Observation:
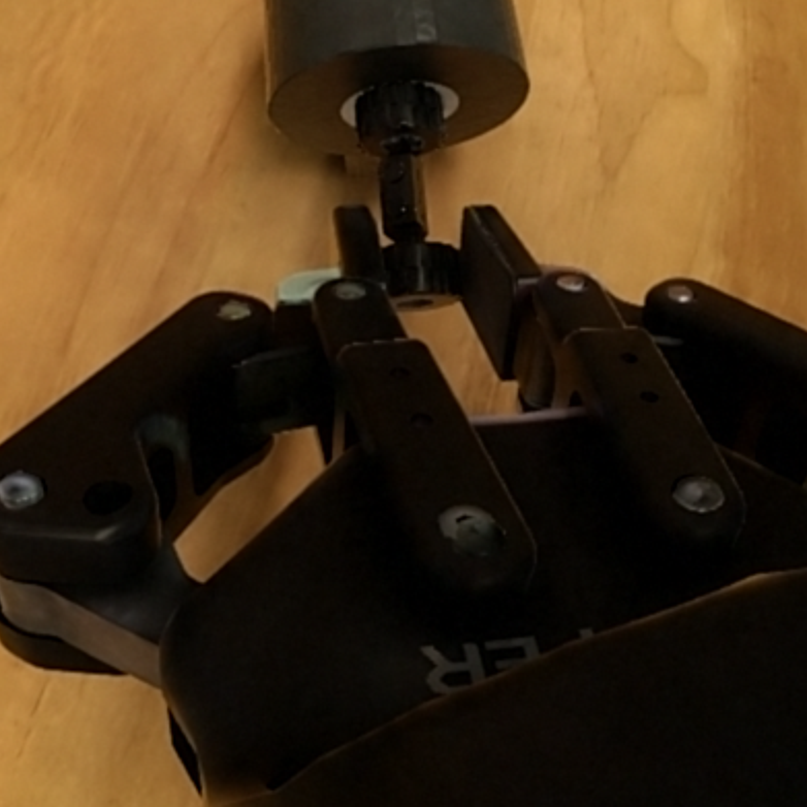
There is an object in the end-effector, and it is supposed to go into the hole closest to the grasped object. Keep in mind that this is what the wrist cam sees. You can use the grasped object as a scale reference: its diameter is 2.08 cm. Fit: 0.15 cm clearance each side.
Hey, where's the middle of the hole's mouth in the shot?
(400, 108)
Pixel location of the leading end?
(397, 100)
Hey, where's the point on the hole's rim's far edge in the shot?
(402, 127)
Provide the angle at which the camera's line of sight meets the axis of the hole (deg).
66
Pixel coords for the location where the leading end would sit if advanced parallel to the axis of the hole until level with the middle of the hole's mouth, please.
(397, 93)
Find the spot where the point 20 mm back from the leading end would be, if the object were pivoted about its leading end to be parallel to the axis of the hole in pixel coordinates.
(406, 180)
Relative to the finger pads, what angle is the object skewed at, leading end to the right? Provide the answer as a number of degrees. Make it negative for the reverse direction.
0
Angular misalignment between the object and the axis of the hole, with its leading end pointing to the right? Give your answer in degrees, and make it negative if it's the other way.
1
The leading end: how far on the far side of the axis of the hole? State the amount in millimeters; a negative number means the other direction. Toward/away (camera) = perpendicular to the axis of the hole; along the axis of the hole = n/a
-8.9
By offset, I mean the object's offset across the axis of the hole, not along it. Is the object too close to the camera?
Yes.
